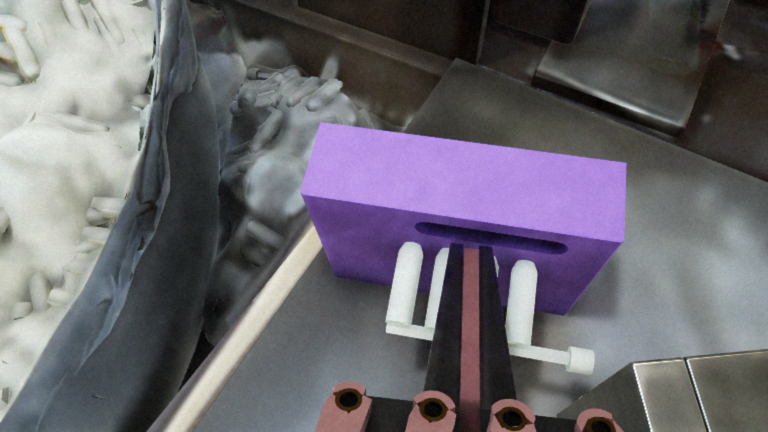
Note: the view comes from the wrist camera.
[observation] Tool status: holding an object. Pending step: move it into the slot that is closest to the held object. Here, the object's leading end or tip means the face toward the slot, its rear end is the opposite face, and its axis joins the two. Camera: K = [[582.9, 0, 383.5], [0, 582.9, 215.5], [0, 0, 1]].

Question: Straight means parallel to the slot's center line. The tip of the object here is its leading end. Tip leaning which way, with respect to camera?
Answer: Toward the camera.
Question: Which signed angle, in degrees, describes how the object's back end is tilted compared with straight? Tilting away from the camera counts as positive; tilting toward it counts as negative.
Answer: +3°
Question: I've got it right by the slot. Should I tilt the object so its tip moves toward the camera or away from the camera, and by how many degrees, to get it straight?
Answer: Tip away from the camera, 3°
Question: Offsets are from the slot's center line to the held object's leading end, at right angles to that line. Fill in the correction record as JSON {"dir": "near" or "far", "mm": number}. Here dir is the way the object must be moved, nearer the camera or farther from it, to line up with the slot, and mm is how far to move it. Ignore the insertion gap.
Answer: {"dir": "near", "mm": 14.4}
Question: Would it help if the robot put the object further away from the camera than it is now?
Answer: No
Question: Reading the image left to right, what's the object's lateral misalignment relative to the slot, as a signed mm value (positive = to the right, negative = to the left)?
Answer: -6.3 mm
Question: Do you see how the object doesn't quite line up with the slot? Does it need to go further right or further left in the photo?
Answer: It needs to go further right.
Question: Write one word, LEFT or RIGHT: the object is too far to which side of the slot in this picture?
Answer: LEFT
